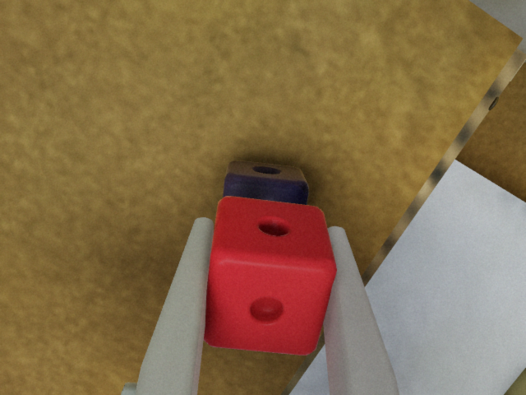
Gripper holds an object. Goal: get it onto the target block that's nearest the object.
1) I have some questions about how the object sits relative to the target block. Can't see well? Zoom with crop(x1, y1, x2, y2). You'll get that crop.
crop(160, 100, 430, 370)
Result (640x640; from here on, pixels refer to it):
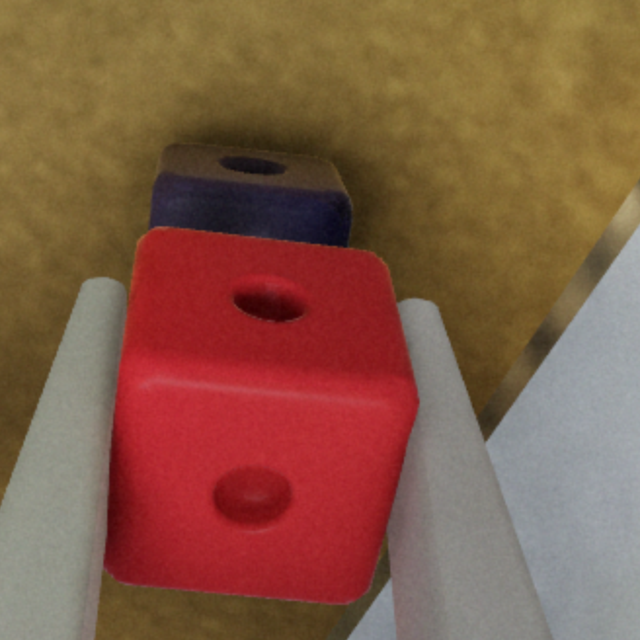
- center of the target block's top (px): (243, 286)
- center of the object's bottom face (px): (248, 335)
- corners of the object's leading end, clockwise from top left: (142, 218), (386, 247), (342, 439), (120, 416)
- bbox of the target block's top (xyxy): [137, 181, 352, 384]
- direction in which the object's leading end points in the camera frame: [-0.01, -0.48, 0.88]
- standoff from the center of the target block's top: 35.8 mm
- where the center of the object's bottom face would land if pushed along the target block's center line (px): (242, 257)
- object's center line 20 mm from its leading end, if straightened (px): (252, 394)
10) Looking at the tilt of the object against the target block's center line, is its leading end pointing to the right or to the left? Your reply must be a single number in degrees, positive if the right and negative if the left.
1.4
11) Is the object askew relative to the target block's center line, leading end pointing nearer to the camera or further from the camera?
nearer
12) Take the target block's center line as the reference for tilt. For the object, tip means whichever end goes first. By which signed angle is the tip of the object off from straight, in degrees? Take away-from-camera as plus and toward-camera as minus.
-12.5°
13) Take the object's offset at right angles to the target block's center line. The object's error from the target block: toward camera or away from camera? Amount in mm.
Toward camera, 5.0 mm.
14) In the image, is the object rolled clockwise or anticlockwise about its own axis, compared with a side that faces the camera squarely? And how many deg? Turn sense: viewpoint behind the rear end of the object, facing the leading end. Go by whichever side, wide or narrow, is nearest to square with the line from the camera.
9.5° clockwise
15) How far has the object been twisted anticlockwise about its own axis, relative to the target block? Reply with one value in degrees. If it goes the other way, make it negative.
-1.2
